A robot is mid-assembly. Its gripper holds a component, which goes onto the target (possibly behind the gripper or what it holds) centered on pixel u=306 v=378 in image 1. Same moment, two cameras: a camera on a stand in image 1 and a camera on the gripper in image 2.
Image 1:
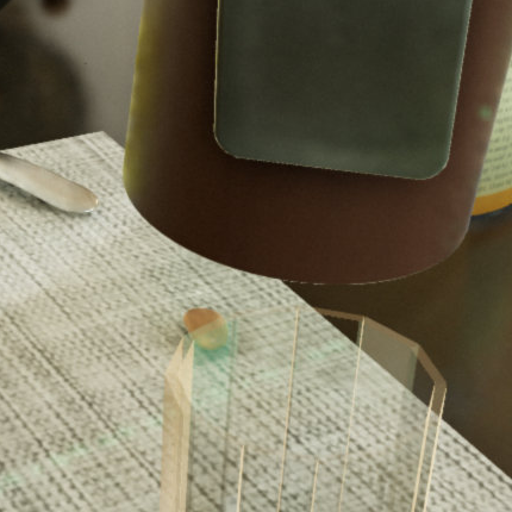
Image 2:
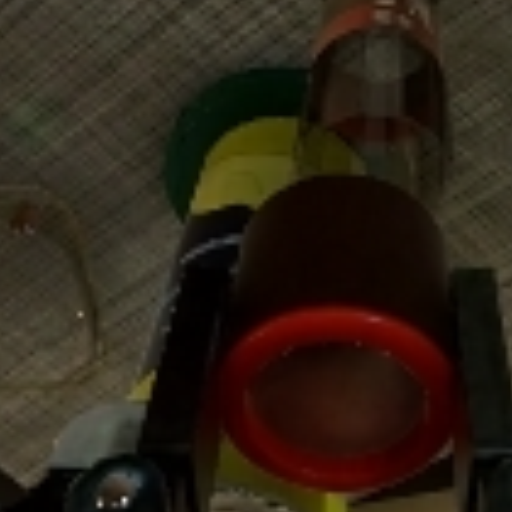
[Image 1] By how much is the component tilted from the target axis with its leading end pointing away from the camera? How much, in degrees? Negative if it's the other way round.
+1
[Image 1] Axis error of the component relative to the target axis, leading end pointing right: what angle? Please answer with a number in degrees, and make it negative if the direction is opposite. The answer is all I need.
-3
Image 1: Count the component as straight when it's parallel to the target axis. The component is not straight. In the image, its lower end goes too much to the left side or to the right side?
left
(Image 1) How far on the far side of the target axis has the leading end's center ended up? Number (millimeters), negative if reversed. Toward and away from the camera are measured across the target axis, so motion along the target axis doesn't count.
+4
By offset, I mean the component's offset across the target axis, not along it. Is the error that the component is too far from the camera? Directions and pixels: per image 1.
Yes
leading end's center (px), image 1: (297, 192)
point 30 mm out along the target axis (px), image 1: (330, 144)
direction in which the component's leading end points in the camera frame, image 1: [-0.15, 0.78, 0.61]
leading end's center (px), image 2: (343, 260)
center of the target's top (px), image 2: (371, 177)
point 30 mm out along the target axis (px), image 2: (364, 278)
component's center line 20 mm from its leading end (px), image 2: (338, 335)
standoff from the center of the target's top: 22 mm
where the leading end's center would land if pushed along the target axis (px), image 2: (350, 189)
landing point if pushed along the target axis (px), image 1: (282, 355)
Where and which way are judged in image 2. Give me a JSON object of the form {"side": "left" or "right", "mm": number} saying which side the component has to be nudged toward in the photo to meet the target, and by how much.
{"side": "right", "mm": 4}
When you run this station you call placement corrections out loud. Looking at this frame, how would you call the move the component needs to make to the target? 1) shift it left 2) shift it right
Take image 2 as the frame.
2
